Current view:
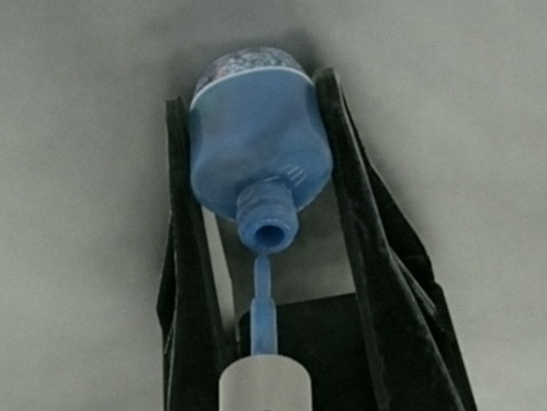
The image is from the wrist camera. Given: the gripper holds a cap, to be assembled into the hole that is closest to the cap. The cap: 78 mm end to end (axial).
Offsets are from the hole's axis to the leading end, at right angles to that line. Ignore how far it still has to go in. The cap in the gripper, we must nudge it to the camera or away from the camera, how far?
To the camera, 4.1 mm.
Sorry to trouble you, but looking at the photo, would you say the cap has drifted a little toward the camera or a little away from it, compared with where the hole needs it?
away
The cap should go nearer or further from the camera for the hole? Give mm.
Nearer, 4.1 mm.
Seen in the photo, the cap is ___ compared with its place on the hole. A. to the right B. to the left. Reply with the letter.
B
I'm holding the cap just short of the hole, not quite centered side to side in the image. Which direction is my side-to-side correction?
Rightward.
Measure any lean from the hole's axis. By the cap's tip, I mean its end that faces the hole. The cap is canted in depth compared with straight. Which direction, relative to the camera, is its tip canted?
Away from the camera
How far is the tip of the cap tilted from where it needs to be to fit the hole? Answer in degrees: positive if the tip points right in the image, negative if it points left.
+4°
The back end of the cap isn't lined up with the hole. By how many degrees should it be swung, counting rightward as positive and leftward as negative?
+4°
